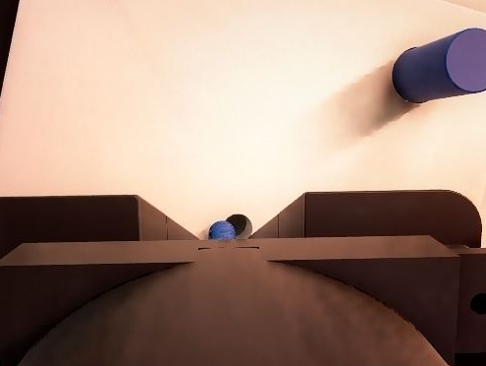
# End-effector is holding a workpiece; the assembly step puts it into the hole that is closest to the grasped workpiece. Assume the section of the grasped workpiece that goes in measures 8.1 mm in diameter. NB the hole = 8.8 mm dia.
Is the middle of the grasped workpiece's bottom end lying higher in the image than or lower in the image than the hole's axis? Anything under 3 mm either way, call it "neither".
neither
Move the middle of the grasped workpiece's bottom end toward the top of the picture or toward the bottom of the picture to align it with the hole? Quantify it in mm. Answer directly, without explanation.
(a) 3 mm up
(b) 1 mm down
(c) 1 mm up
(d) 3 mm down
c
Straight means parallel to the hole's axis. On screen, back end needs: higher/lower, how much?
Higher, 12°
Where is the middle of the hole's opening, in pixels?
(237, 228)
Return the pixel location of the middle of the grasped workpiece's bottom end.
(221, 233)
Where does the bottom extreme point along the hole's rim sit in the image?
(237, 243)
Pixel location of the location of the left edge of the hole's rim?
(222, 229)
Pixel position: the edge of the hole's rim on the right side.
(252, 228)
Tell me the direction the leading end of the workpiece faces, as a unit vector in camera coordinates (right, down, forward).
[-0.06, -0.33, 0.94]
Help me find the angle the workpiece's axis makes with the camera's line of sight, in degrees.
20°
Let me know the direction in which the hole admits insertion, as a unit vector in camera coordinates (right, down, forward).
[-0.13, -0.13, 0.98]
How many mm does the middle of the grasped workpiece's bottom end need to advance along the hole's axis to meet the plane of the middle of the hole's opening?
Can't tell exactly from nearly end-on: probably 0 to 12 mm. A look from the side would settle it.
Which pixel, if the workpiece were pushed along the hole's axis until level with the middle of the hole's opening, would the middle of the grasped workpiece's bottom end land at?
(221, 232)
